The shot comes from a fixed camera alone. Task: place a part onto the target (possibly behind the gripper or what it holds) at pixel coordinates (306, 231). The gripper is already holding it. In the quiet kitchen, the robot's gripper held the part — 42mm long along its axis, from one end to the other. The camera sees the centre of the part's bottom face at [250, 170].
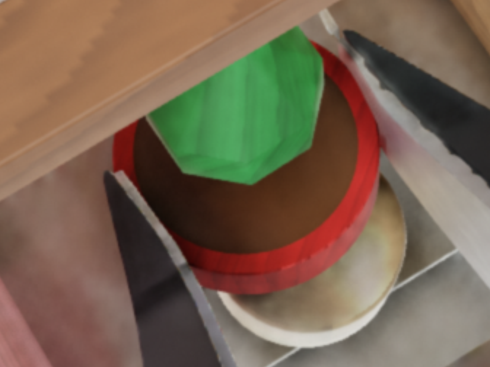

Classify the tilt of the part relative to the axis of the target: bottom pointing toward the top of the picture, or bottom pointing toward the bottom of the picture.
Down
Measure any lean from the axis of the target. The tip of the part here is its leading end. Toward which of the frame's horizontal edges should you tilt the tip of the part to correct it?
Toward the top edge
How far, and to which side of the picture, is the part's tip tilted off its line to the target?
4° to the right
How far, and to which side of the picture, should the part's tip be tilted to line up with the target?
4° to the left
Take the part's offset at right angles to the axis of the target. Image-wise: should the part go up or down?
Down
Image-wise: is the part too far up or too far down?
Too far up
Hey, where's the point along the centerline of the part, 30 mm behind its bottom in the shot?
[232, 89]
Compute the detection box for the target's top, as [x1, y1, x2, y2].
[208, 138, 405, 329]
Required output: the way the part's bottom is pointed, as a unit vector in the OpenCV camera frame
[0.11, 0.36, 0.93]
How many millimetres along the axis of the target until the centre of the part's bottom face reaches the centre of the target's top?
Hard to tell when looking along the axis: about 0 to 14 mm. A side view would settle it.
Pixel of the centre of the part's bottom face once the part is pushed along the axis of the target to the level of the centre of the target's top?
[249, 179]
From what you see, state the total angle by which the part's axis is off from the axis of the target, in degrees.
7°
